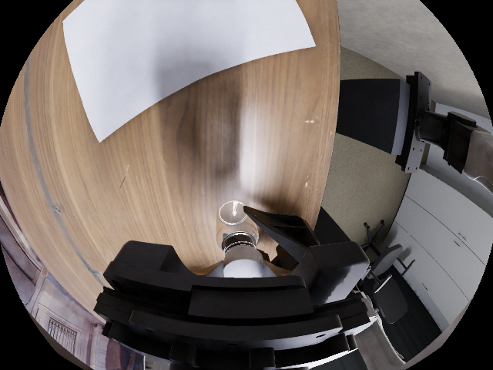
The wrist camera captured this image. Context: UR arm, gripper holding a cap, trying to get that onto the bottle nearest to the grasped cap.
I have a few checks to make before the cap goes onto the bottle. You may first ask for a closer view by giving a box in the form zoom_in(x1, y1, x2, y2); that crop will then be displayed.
zoom_in(200, 200, 300, 300)
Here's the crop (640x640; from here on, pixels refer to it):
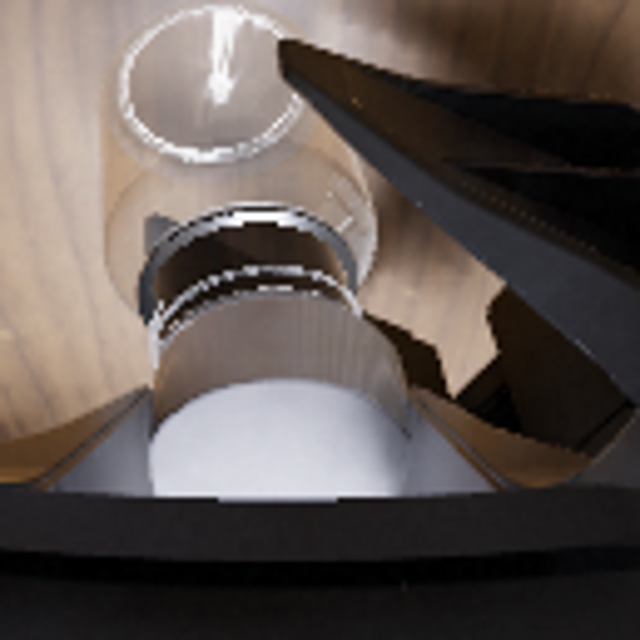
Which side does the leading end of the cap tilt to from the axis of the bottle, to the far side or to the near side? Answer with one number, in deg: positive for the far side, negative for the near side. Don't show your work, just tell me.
+8.6
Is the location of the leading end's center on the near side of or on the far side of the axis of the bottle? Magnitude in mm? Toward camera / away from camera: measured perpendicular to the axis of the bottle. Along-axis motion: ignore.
0.4 mm to the far side
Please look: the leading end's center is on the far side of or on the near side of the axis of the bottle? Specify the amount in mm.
0.4 mm to the far side
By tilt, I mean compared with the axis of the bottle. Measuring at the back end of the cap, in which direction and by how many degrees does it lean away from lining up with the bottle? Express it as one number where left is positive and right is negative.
+7.2°
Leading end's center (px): [284, 389]
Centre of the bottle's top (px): [263, 369]
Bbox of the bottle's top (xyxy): [155, 295, 369, 432]
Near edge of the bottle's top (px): [248, 298]
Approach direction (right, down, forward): [-0.16, -0.44, 0.88]
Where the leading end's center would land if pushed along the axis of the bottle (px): [280, 367]
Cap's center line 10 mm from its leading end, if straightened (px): [295, 440]
